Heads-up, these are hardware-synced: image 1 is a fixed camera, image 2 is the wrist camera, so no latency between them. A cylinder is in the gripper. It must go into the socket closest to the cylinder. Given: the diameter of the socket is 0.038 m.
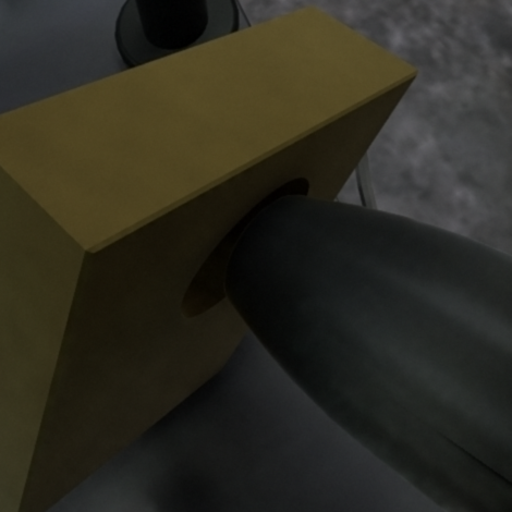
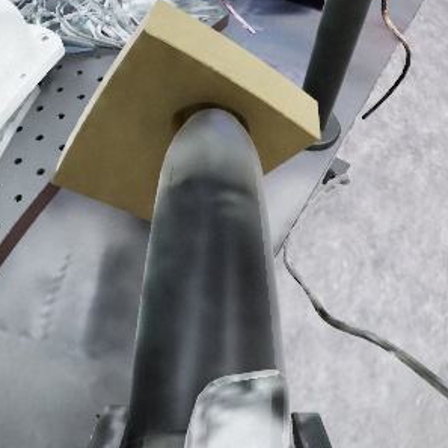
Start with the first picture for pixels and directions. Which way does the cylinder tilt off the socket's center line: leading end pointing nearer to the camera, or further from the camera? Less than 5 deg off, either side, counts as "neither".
Further
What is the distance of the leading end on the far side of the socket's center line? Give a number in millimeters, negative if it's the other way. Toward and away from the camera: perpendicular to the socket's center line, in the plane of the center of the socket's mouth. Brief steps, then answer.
The first picture: leading end at [262, 248], socket at [245, 251]
The second picture: leading end at [212, 131], socket at [208, 133]
Let g be the gap along the axis, d the offset away from the first picture's camera, and s the offset downward in the first picture
s ≈ -2.8 mm
In the first picture it looks 2.1 mm out along the axis: 0.97 g + 0.24 d = 2.1
In the second picture it looks -0.9 mm out along the axis: 0.71 g + 0.67 d + 0.21 s = -0.9
Solving: g = 3.1 mm, d = -3.7 mm
=> -3.7
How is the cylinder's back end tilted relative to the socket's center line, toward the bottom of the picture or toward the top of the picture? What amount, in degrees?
7 deg up
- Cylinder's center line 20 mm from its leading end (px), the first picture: [348, 301]
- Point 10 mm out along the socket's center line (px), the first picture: [281, 282]
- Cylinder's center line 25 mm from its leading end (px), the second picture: [211, 162]
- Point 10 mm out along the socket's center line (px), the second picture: [206, 148]
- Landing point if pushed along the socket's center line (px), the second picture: [213, 126]
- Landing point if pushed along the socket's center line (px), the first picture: [251, 238]
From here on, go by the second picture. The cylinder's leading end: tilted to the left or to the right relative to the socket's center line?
Left
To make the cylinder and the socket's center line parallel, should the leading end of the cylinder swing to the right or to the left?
Right
